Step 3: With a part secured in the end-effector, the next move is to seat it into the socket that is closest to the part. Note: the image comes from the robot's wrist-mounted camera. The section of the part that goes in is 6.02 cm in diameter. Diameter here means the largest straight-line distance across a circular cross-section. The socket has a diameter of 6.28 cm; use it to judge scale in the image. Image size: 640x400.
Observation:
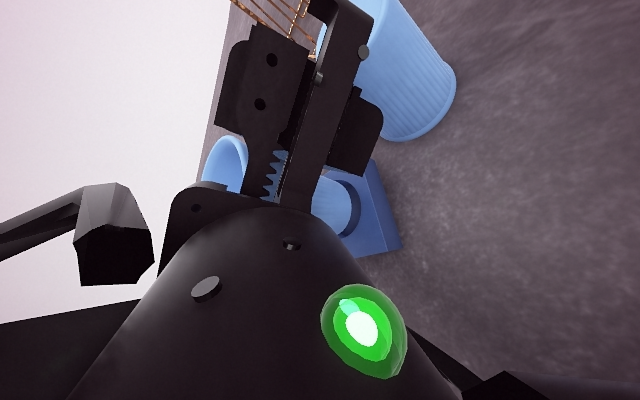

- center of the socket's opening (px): [335, 209]
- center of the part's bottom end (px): [329, 208]
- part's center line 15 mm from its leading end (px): [318, 207]
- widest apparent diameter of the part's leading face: 55 px
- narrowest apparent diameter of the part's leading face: 41 px
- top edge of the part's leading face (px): [331, 181]
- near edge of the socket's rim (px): [361, 211]
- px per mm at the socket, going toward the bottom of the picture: 0.9
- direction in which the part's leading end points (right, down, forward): [0.70, 0.08, 0.71]
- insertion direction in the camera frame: [0.70, 0.08, 0.71]
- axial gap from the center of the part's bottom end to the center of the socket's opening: 16 mm
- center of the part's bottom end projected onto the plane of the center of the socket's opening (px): [339, 209]
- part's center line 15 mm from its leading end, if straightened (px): [318, 207]
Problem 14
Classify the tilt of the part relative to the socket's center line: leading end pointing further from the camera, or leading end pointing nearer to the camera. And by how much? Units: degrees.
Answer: 0.5° further
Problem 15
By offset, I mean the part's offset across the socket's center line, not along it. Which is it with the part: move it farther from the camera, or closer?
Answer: Move it farther from the camera, 5 mm.
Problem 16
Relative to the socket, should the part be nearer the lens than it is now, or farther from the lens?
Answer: Farther
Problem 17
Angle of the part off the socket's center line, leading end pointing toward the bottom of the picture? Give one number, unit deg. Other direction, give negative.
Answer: -0.3
